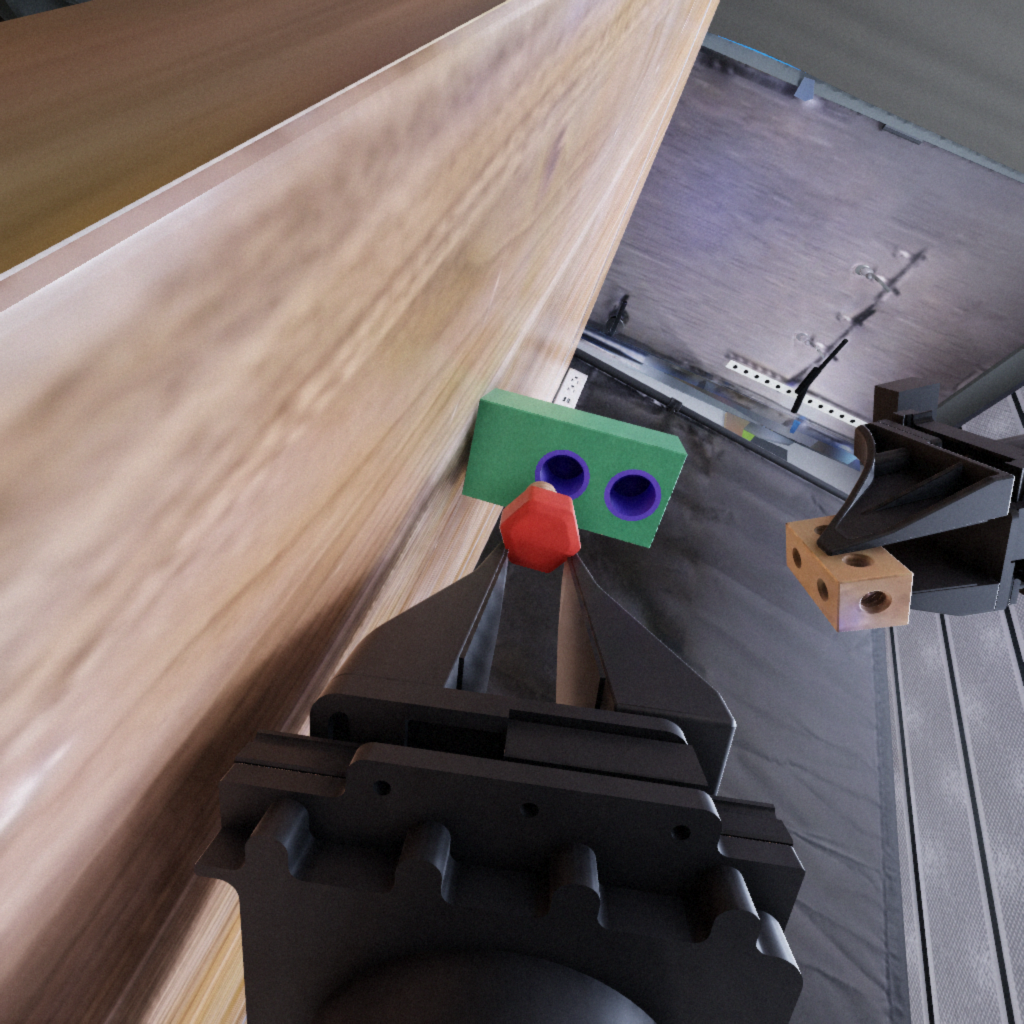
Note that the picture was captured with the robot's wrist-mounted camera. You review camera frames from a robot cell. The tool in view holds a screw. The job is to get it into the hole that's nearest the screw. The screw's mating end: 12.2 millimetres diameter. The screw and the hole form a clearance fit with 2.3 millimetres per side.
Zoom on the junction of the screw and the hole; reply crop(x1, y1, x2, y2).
crop(480, 430, 610, 560)
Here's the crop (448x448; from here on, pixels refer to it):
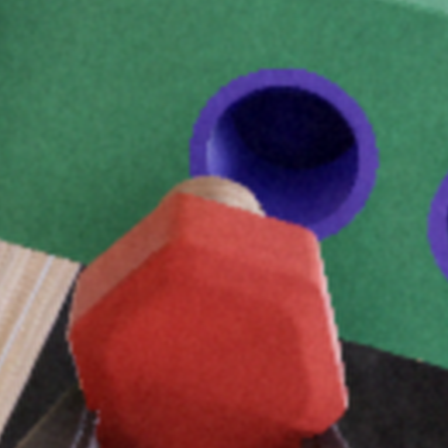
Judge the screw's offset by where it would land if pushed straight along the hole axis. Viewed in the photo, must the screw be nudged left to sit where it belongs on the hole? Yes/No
No
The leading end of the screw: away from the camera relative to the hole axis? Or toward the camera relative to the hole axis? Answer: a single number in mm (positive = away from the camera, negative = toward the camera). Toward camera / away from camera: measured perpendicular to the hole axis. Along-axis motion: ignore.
7.2
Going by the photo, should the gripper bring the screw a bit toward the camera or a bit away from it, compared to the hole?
A bit toward the camera, 7.2 mm.
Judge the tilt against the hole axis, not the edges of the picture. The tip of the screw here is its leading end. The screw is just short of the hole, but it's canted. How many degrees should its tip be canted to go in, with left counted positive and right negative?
-8°
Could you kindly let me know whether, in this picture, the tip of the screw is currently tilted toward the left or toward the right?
The tip is tilted toward the left.
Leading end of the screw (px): [208, 225]
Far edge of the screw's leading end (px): [193, 274]
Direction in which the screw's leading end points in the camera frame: [0.06, -0.42, 0.90]
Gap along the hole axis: 7.2 mm
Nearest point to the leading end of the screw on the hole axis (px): [276, 181]
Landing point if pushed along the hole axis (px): [217, 202]
